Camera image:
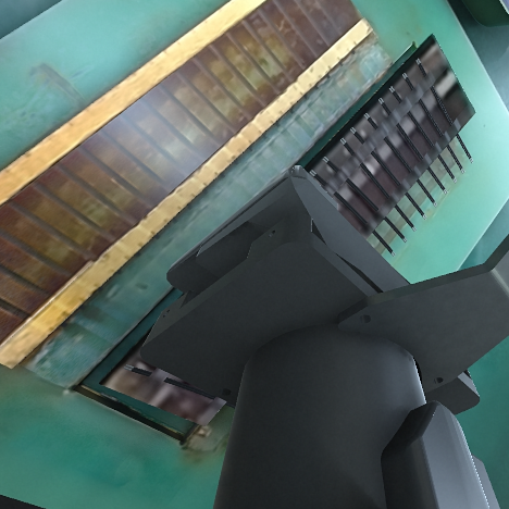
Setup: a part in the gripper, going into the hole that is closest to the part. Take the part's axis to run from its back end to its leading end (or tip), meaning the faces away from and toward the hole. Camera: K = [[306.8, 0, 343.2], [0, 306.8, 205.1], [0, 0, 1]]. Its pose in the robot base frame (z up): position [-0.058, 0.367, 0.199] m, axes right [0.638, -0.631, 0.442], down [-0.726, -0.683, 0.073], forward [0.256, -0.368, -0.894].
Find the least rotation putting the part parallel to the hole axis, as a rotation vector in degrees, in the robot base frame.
[-5, 5, 0]

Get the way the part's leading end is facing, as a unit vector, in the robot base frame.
[0.09, 0.08, -0.99]

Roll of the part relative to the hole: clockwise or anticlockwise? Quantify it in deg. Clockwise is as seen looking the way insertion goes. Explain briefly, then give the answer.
Across its leading end, its midline runs from (156, 403) to (453, 76)
Matched to the hole, that would run from (150, 400) to (455, 81)
So it's rolled about 2° anticlockwise
=> Anticlockwise, 2°

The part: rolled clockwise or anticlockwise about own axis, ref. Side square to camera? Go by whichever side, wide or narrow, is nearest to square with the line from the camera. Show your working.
Across its leading end, its midline runs from (156, 403) to (453, 76)
Square to the camera, that would run from (193, 414) to (435, 49)
So it's rolled about 10° clockwise
=> Clockwise

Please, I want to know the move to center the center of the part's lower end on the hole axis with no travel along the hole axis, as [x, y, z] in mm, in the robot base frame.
[0.5, -0.6, 0.0]

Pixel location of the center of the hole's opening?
(312, 218)

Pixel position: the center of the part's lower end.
(321, 221)

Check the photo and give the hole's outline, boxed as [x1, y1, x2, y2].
[71, 42, 457, 443]

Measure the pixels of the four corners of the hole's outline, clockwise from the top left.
(413, 42), (457, 114), (182, 443), (71, 389)

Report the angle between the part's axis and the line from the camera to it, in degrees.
26°

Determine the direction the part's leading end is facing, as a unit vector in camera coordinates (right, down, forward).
[-0.43, -0.20, 0.88]

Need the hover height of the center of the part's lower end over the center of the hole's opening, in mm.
18.7 mm

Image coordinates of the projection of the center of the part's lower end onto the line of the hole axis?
(322, 221)

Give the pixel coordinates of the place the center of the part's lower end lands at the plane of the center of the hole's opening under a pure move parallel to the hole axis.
(311, 218)
